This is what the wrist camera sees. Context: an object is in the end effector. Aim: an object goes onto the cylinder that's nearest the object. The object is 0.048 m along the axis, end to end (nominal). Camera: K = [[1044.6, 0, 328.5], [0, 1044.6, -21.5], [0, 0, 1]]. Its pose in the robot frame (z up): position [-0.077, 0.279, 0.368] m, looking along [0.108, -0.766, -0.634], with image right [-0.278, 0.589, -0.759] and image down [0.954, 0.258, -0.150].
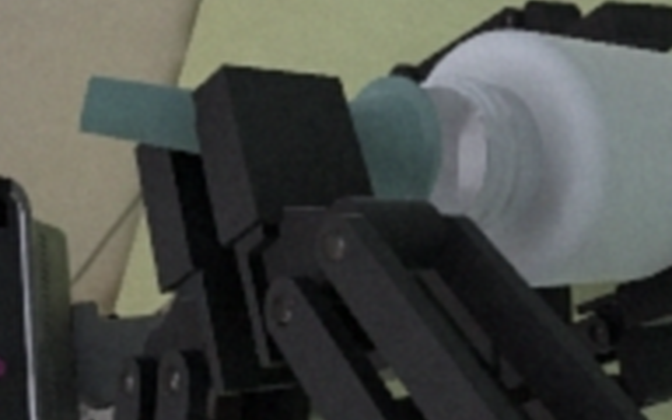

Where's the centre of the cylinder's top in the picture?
(434, 152)
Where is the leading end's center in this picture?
(388, 152)
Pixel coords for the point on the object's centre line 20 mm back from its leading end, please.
(272, 133)
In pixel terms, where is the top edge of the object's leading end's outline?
(396, 76)
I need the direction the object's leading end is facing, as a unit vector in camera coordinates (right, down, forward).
[0.79, 0.22, 0.58]
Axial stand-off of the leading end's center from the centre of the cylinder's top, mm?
17.0 mm
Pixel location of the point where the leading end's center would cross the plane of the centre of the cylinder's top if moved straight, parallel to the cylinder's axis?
(469, 157)
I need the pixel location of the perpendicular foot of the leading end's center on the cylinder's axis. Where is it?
(353, 147)
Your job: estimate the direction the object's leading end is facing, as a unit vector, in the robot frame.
[0.05, 0.08, -1.00]
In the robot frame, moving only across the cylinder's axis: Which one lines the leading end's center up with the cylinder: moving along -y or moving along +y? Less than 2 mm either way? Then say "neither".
-y
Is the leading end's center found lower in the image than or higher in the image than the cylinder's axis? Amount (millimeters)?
Lower, 0.3 mm
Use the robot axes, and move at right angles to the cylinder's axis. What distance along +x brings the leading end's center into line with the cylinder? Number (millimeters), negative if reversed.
2.2
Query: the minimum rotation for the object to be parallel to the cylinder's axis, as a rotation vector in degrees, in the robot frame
[-4, 3, 0]
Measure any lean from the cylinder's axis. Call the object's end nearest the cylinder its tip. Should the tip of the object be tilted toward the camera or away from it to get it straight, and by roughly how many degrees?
Away from the camera, 3°
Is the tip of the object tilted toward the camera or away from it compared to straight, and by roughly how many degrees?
Toward the camera, 3°
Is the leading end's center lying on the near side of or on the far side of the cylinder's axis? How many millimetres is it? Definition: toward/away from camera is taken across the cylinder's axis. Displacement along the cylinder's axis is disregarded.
Near side, 7.4 mm
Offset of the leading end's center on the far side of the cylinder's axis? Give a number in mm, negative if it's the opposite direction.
-7.4
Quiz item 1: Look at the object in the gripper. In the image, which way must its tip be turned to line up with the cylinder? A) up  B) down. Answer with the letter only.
A
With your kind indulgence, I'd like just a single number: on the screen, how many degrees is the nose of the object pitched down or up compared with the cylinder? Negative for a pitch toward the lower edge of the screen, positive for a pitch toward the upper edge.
-4°
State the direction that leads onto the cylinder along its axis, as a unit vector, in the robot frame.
[0.00, 0.00, -1.00]
